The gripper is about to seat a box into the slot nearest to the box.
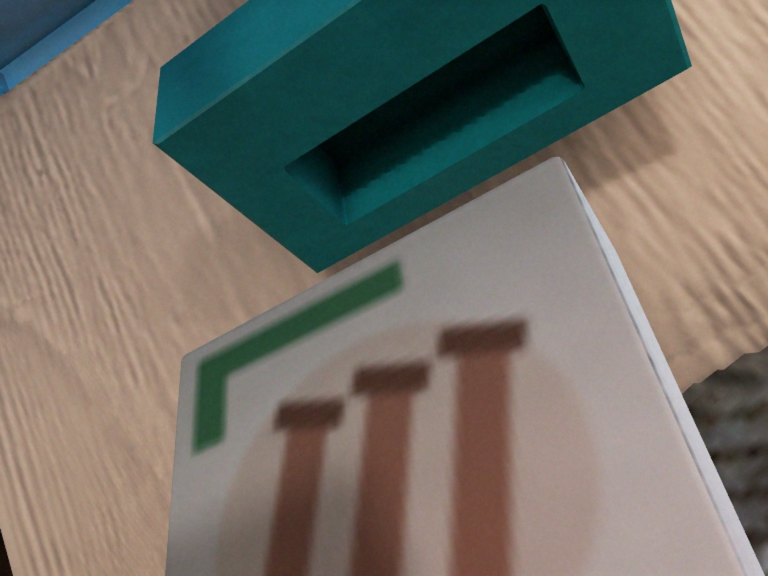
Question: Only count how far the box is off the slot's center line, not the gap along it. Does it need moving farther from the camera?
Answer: Yes.
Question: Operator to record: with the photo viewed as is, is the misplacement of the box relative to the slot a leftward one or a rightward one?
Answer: Leftward
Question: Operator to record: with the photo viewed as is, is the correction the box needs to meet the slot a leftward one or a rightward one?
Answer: Rightward
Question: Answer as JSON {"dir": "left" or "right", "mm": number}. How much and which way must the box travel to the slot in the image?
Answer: {"dir": "right", "mm": 15.3}
